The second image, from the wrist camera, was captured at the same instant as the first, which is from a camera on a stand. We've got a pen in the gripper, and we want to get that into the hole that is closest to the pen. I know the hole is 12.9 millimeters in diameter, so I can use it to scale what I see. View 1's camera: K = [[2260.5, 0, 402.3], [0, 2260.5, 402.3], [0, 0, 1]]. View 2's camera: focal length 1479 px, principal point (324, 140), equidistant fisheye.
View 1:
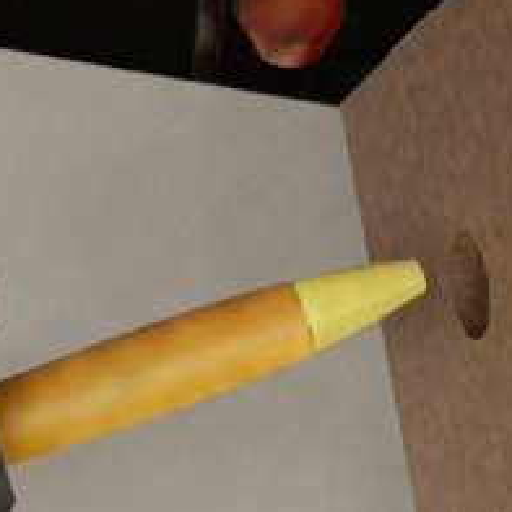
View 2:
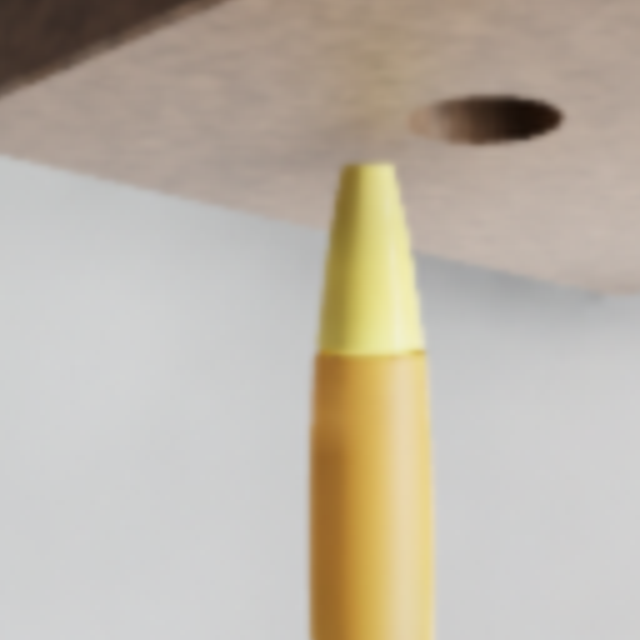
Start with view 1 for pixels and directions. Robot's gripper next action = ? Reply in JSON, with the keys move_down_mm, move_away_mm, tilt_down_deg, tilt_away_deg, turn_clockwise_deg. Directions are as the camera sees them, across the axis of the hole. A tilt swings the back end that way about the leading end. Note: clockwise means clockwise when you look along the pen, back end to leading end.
{"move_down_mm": 2.1, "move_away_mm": -10.2, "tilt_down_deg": -12, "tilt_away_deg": -8, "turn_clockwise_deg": 0}
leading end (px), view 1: (420, 274)
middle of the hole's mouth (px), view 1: (469, 285)
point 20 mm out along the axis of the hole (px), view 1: (306, 308)
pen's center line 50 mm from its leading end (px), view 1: (25, 416)
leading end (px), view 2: (367, 164)
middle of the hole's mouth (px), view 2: (484, 121)
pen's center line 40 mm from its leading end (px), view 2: (371, 633)
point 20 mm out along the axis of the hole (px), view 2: (490, 366)
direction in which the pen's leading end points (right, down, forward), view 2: [-0.01, -1.00, 0.05]
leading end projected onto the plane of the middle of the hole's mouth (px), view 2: (367, 137)
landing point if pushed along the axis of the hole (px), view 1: (438, 271)
